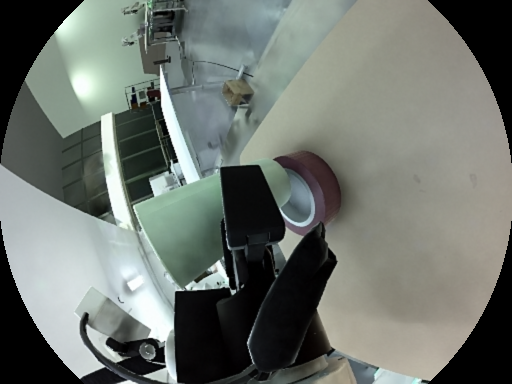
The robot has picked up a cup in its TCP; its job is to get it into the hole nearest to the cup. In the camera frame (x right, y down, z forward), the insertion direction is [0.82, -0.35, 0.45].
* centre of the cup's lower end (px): (271, 181)
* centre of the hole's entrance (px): (290, 198)
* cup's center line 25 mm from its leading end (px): (258, 189)
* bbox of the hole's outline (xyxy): [273, 172, 311, 222]
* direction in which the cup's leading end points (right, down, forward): [0.71, -0.41, 0.58]
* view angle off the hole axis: 54 degrees
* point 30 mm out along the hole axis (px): (273, 207)
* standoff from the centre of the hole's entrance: 17.2 mm
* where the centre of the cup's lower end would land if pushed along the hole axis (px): (281, 177)
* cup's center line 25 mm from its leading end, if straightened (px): (255, 188)

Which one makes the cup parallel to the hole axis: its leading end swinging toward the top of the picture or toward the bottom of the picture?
down

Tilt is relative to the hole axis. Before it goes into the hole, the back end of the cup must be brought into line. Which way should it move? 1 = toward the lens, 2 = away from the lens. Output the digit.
2
